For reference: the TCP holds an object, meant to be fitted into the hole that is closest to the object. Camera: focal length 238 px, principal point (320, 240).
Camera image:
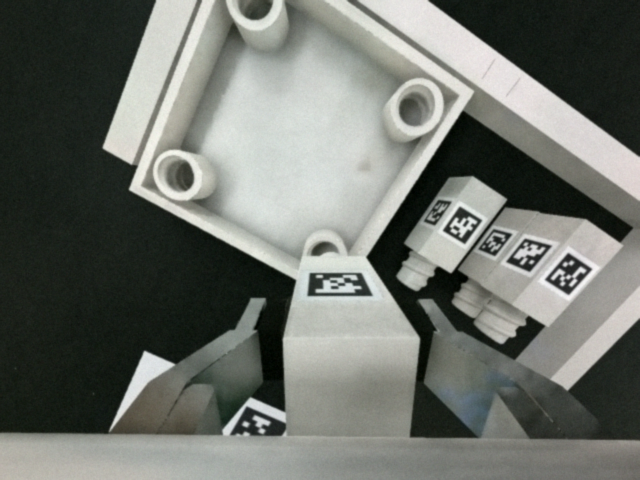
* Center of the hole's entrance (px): (323, 256)
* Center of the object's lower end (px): (330, 267)
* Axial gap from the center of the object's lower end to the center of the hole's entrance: 29 mm
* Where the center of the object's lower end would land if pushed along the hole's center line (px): (329, 253)
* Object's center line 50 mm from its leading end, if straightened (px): (336, 312)

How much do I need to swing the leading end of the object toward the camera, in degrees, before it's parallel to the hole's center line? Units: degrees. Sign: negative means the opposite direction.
0

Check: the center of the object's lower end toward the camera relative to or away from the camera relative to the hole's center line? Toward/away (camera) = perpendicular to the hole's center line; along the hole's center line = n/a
Toward

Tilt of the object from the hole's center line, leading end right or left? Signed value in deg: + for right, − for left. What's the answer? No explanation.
-1
